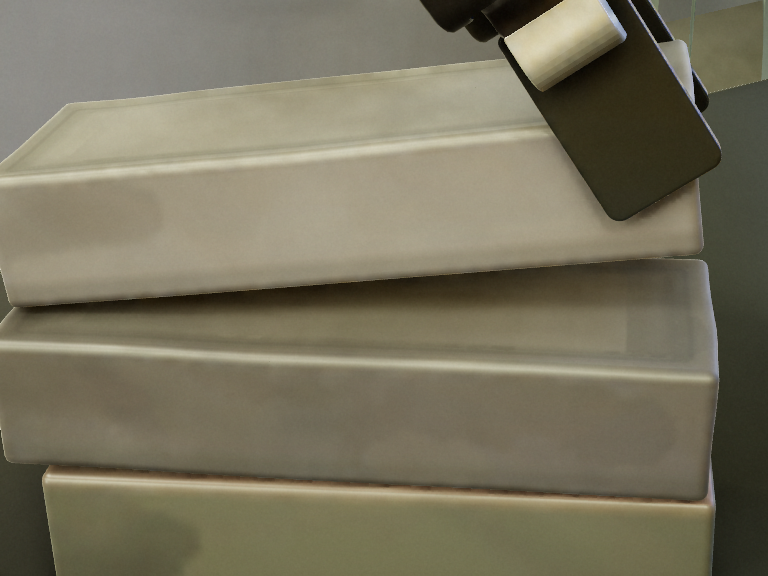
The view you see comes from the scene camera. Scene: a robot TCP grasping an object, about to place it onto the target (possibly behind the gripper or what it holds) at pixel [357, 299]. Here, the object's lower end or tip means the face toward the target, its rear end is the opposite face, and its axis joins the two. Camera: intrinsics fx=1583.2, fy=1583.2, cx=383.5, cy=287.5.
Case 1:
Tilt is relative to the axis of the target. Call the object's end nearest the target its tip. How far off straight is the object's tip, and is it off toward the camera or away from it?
2°, toward the camera
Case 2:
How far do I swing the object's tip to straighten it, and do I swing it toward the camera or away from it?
2°, away from the camera
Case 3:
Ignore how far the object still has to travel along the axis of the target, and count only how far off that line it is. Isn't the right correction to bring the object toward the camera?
Yes
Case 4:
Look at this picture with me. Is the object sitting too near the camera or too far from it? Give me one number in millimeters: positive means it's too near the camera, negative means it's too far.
-12.8 mm
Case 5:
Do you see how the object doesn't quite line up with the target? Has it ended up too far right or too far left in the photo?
It's ended up too far right.
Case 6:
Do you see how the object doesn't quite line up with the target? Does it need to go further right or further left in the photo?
It needs to go further left.
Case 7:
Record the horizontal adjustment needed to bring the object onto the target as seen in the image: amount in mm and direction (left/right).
1.7 mm left
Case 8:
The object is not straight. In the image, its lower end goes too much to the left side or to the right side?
right
